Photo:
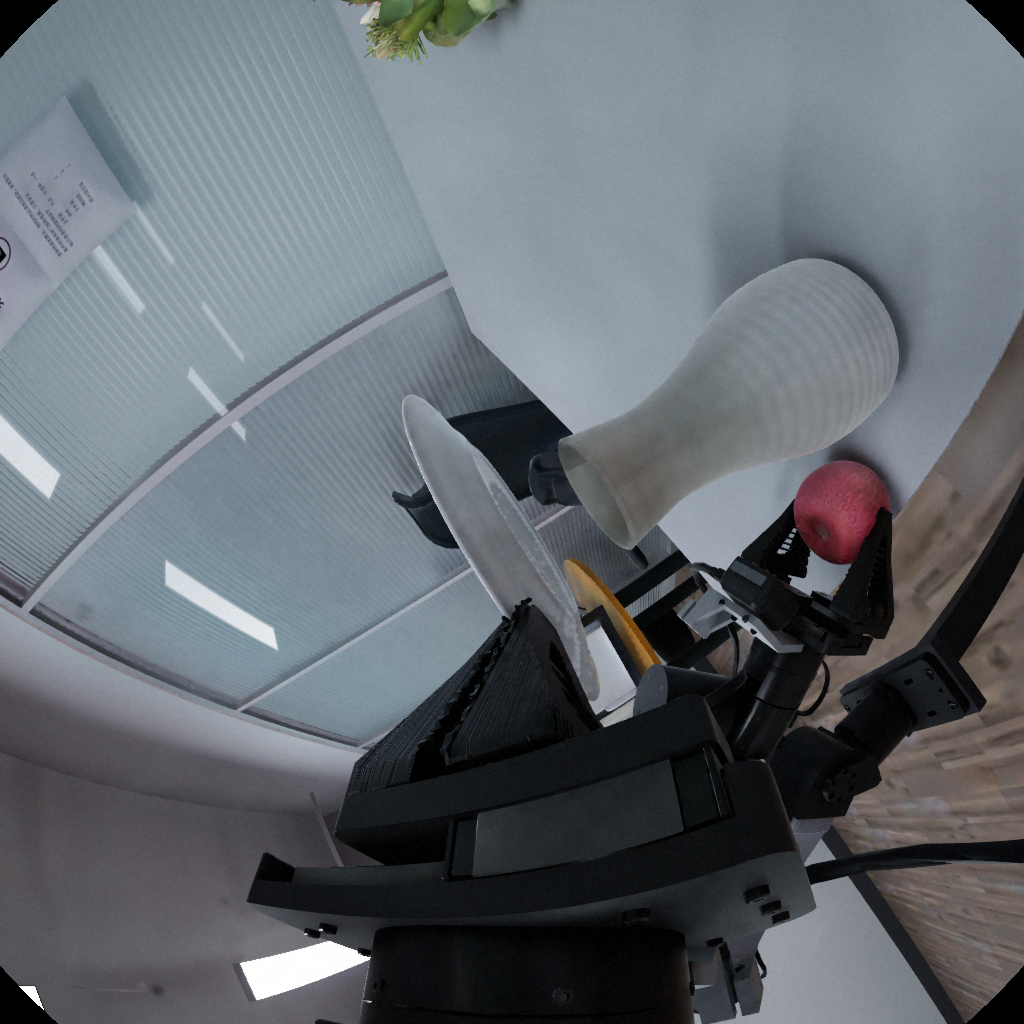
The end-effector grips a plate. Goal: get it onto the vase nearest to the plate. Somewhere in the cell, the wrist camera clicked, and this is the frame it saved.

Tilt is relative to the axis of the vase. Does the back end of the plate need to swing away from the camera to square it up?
No
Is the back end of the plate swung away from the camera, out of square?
Yes
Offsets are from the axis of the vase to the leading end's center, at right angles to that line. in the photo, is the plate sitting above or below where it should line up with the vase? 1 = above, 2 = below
1
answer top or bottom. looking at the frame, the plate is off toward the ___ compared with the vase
top
